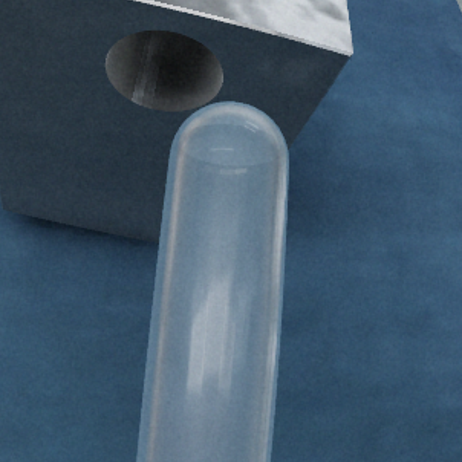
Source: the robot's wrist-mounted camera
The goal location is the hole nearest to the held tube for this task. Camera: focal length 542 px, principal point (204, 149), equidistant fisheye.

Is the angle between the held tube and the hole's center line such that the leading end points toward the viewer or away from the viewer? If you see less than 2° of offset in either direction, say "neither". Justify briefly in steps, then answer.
If it were straight, the held tube would be seen about 51° from end-on
It's seen about 63° from end-on
Its rear end leans 63 - 51 = 12° away from the viewer, so its leading end points toward the viewer
Final answer: Toward
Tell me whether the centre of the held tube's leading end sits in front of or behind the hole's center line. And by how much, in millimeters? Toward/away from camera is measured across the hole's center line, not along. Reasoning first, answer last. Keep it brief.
Leading end at (233, 107), hole at (163, 74)
Gap along the axis ≈ 3.7 mm
Pushed straight in, it lands at (234, 92)
Its miss has a component of 9.2 px away from the viewer
Scale that way ≈ 3.56 px/mm
Offset = 9.2 / 3.56 = 2.6 mm
Final answer: 2.6 mm behind
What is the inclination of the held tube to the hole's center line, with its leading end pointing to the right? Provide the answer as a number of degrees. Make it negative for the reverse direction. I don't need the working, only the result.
-1
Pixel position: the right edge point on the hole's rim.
(222, 81)
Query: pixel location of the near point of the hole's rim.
(166, 30)
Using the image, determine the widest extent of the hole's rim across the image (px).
119
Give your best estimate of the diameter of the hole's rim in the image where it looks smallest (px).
79
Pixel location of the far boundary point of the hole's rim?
(161, 110)
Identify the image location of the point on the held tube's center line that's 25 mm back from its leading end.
(222, 242)
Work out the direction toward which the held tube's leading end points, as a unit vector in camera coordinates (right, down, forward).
[0.09, -0.92, 0.38]
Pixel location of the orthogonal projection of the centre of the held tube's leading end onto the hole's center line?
(160, 89)
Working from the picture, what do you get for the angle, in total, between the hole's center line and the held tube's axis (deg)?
12
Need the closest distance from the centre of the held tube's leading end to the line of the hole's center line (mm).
13.7
